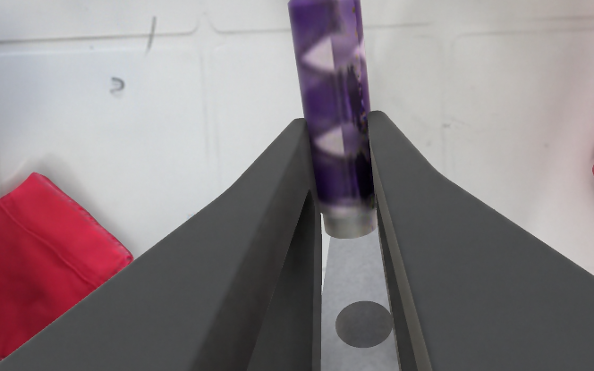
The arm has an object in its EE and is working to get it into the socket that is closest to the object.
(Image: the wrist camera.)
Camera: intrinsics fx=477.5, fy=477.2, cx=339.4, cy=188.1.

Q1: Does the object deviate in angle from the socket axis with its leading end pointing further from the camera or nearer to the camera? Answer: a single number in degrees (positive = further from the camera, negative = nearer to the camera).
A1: -14.6
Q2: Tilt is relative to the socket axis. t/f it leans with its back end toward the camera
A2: false
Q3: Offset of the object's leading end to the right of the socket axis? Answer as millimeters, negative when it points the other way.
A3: -0.4
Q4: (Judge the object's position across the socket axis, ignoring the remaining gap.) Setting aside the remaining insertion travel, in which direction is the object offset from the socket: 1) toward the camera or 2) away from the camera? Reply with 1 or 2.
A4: 2
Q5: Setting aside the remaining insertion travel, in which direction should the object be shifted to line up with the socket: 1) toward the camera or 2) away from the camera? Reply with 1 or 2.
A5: 1
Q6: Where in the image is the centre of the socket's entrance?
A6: (363, 323)
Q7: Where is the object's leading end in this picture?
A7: (351, 227)
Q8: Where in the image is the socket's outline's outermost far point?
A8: (361, 301)
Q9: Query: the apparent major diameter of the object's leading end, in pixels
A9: 53
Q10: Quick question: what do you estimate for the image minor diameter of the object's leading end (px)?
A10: 23
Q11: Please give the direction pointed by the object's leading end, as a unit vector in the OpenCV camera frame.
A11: [0.12, 0.92, 0.36]
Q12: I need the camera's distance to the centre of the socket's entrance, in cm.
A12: 12.1 cm
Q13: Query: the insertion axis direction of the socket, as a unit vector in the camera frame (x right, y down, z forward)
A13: [0.10, 0.80, 0.59]
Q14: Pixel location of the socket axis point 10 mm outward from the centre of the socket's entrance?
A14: (360, 295)
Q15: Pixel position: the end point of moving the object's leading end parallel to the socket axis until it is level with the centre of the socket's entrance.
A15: (361, 316)
